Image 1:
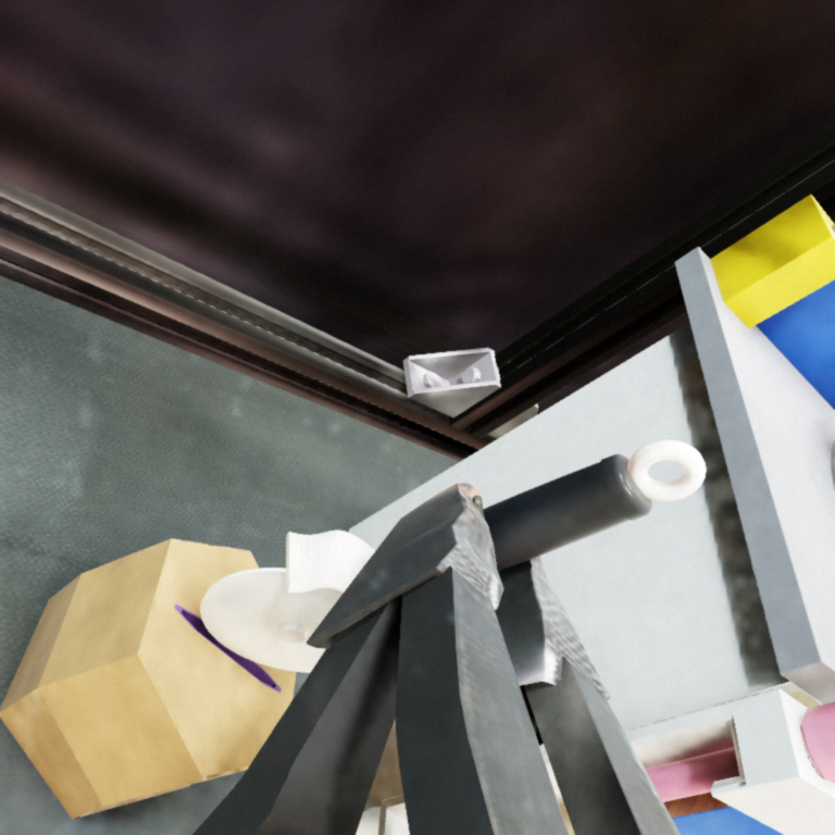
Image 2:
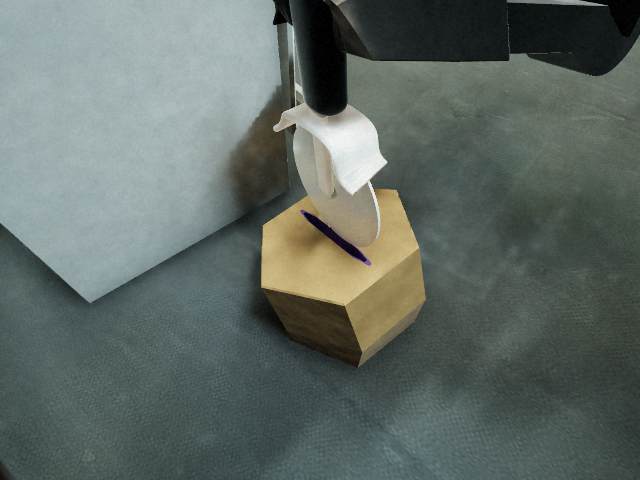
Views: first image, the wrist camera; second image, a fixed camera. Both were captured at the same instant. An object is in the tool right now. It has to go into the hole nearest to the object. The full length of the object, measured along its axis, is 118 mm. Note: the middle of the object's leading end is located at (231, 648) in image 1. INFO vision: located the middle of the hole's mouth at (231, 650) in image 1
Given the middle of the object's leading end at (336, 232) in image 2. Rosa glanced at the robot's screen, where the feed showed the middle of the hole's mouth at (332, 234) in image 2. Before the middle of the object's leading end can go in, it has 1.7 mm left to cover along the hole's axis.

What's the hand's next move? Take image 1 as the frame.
Tilt the object's rear end 2.3° down in the image and 10.7° away from the camera, pivoting on its leading end. Move the object 2.2 mm away from the camera. Then push it straight in.
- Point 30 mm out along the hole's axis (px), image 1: (337, 616)
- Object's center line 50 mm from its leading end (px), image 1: (393, 585)
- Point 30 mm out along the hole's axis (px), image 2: (308, 165)
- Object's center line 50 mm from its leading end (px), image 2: (325, 101)
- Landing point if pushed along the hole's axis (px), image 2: (338, 235)
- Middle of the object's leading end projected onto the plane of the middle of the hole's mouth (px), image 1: (225, 650)
